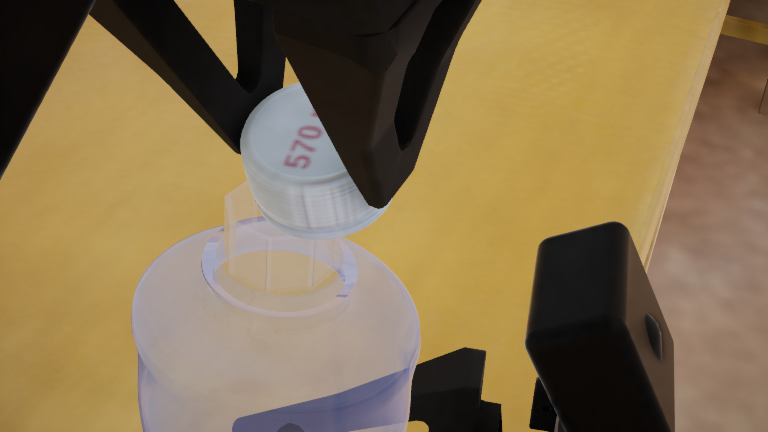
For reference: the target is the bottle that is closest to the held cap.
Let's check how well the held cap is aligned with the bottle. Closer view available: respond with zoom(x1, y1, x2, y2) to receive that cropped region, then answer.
zoom(160, 40, 490, 370)
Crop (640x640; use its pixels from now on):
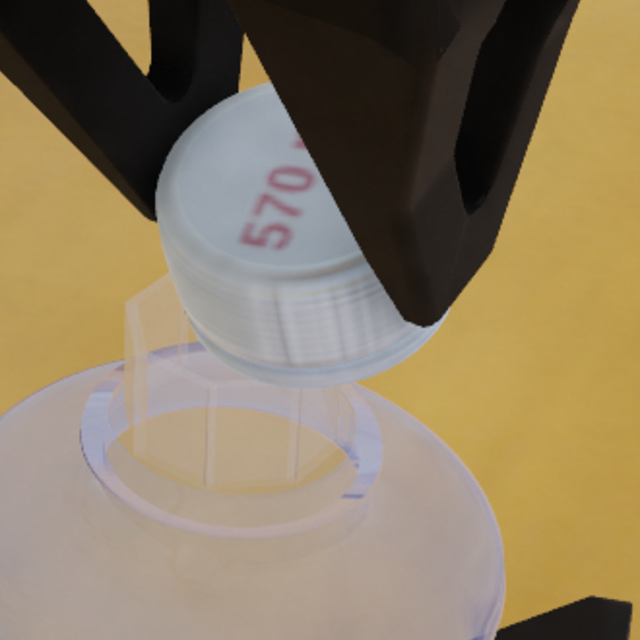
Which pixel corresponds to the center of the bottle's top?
[239, 321]
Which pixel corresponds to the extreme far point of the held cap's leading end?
[319, 183]
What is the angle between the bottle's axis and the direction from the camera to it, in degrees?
55
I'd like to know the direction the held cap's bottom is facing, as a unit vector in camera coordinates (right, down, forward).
[0.09, 0.64, 0.77]
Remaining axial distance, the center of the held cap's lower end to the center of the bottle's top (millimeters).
7.4 mm
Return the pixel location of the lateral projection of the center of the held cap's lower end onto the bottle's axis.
[241, 268]
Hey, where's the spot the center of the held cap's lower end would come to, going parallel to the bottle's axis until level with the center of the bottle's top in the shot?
[318, 335]
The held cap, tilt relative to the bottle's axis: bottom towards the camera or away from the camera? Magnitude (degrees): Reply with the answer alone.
15° away
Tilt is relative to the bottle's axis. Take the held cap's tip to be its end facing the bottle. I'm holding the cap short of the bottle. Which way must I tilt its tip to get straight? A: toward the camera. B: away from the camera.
A
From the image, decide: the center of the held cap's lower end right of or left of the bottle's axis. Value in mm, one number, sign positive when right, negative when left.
+9.3
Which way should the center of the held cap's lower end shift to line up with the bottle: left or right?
left
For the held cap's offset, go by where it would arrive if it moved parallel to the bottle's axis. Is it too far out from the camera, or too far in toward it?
Too far in toward the camera, 2.0 mm.
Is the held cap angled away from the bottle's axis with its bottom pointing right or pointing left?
right
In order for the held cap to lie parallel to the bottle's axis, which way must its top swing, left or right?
right
